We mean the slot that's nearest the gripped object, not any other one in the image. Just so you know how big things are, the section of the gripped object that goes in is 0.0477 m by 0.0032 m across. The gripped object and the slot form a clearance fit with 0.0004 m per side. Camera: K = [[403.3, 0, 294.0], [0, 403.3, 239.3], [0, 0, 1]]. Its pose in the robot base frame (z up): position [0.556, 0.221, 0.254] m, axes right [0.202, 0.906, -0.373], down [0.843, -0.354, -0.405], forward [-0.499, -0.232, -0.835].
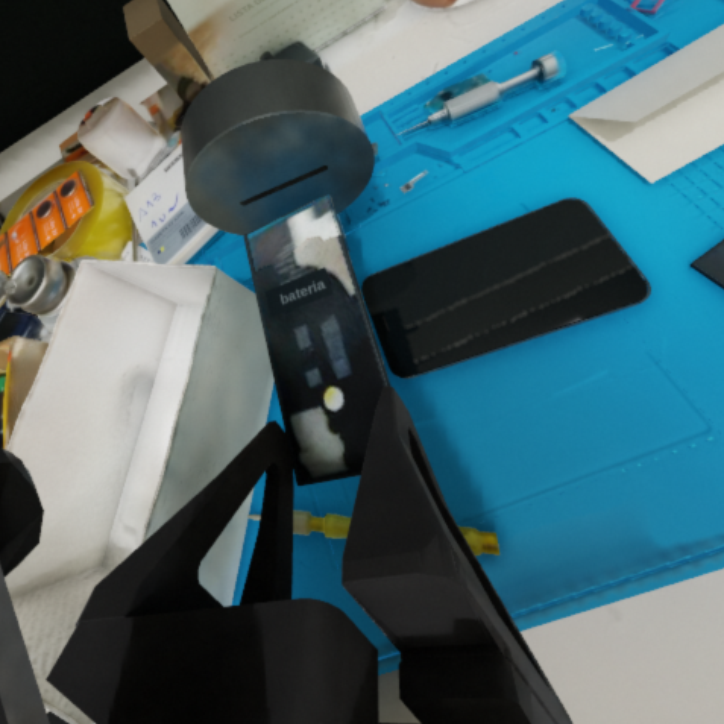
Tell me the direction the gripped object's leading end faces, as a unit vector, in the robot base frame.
[-0.99, 0.02, 0.15]
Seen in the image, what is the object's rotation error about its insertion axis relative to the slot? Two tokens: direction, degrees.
anticlockwise 9
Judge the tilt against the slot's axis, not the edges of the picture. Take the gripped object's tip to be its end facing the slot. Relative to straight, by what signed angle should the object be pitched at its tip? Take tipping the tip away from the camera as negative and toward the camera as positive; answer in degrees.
-8°
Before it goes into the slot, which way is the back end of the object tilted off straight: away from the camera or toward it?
The back end is tilted 8° away from the camera.
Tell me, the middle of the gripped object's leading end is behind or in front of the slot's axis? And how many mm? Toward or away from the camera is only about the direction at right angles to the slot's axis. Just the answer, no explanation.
in front, 4.4 mm
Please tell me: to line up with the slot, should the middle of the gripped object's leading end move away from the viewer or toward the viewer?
away
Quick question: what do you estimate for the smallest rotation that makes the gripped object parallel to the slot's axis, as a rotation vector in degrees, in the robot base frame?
[0, -8, 1]
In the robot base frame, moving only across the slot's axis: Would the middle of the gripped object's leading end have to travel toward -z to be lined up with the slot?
yes
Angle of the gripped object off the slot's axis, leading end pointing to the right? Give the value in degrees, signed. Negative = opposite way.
-1
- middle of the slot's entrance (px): (282, 186)
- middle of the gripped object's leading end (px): (284, 215)
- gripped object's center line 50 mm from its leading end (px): (311, 319)
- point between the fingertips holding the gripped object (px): (334, 416)
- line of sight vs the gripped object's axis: 65 deg
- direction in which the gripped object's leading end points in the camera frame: [-0.24, -0.90, 0.37]
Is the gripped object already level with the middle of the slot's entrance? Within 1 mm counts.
no
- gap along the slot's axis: 20.1 mm
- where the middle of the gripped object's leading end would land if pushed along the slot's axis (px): (276, 182)
